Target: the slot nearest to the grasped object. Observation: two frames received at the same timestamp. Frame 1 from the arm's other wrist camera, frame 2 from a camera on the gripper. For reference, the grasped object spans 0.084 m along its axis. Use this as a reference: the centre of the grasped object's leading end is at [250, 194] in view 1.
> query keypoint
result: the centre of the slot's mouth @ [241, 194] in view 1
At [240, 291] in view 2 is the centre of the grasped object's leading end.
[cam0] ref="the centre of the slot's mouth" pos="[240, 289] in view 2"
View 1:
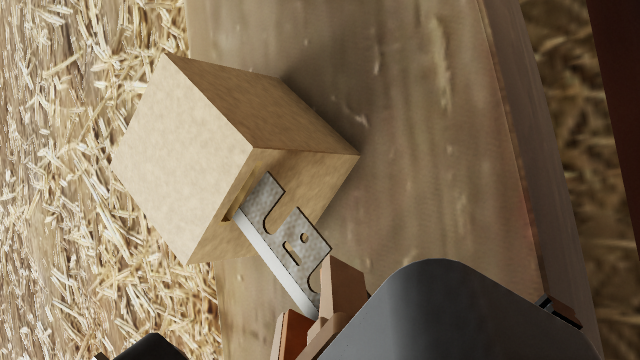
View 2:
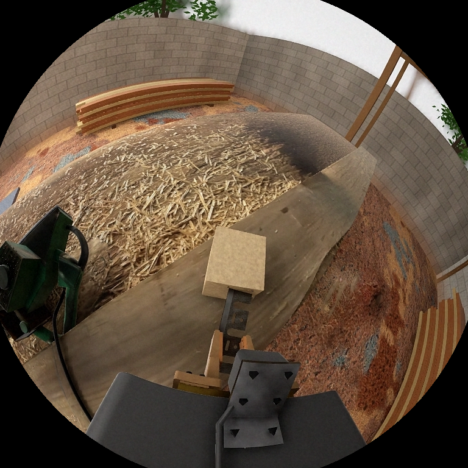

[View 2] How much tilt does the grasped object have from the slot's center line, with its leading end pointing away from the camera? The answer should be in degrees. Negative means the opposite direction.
-1

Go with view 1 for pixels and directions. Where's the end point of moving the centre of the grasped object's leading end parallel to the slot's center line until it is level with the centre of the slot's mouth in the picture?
[248, 192]

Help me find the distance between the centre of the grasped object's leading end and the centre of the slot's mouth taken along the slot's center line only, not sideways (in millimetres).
1 mm

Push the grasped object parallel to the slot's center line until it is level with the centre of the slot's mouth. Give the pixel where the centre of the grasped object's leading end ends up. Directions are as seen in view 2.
[240, 290]

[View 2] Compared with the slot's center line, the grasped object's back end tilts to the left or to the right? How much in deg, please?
left, 5°

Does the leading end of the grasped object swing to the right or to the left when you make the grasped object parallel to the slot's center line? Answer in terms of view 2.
left

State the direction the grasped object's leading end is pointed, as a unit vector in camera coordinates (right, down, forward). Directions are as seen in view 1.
[-0.60, -0.69, 0.41]

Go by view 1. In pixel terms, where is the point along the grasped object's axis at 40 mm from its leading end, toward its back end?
[314, 276]

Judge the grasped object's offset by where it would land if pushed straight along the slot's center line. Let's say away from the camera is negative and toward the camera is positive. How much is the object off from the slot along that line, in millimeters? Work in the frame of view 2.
-3 mm

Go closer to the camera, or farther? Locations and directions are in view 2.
Closer.

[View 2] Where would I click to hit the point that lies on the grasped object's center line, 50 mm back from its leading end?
[229, 339]

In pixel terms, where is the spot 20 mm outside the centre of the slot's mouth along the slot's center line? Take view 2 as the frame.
[238, 308]
